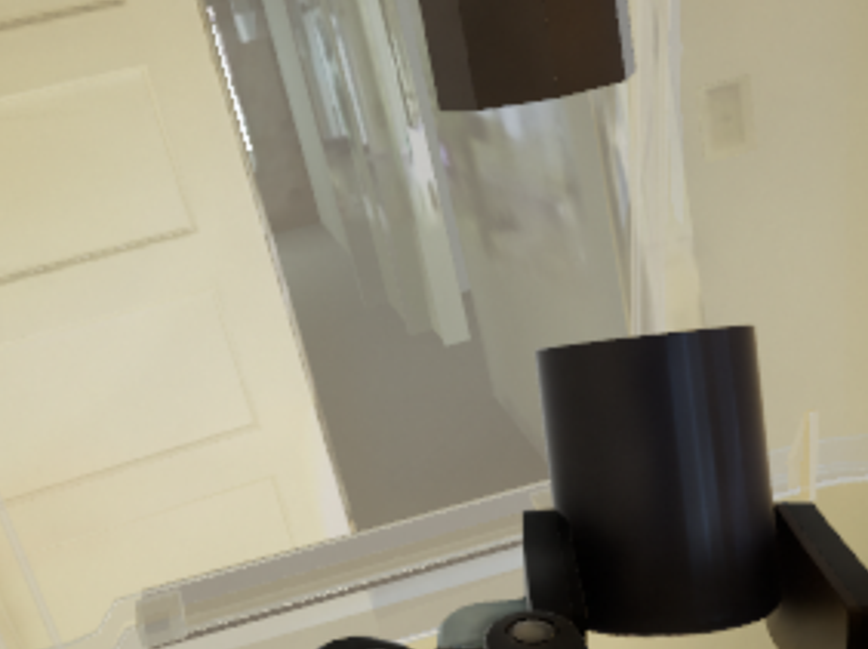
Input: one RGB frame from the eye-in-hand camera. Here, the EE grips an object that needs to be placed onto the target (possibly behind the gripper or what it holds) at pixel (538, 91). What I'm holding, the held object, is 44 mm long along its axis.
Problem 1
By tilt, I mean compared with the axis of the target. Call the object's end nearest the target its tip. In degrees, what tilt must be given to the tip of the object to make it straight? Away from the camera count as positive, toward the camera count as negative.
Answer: -20°
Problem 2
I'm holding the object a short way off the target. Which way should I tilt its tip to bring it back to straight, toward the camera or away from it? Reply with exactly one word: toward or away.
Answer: toward
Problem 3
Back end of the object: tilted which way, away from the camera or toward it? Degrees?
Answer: Toward the camera, 20°
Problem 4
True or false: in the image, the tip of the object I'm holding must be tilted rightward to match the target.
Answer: False
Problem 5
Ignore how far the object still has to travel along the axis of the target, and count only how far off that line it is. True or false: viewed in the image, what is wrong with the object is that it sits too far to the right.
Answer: True
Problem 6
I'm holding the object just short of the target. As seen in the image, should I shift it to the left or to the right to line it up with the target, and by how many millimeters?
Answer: To the left, 10.1 mm
